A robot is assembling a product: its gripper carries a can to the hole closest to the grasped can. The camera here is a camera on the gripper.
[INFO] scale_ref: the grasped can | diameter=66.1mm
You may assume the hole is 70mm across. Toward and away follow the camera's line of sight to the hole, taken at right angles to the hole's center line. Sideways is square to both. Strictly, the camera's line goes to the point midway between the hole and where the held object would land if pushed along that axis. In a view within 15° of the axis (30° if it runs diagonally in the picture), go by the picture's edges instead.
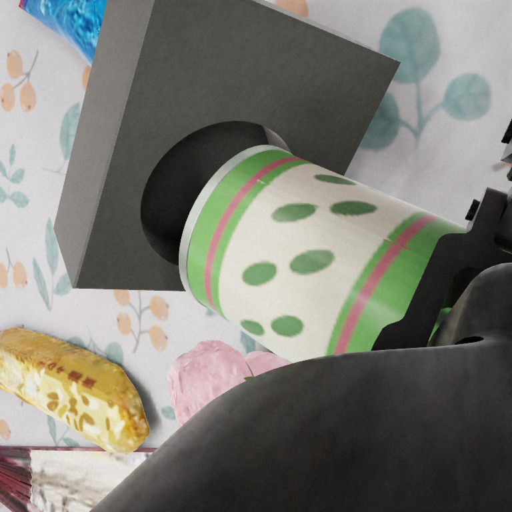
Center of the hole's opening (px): [223, 201]
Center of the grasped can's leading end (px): [244, 228]
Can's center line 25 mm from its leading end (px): [295, 256]
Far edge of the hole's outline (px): [259, 247]
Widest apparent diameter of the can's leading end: 174 px
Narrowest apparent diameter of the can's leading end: 98 px
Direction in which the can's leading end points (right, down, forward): [-0.74, -0.42, 0.52]
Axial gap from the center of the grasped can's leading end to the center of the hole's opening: 23.0 mm

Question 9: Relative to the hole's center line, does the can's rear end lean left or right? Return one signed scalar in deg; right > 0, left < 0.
19

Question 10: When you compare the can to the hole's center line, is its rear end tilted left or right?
Right
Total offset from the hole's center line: 1.8 mm
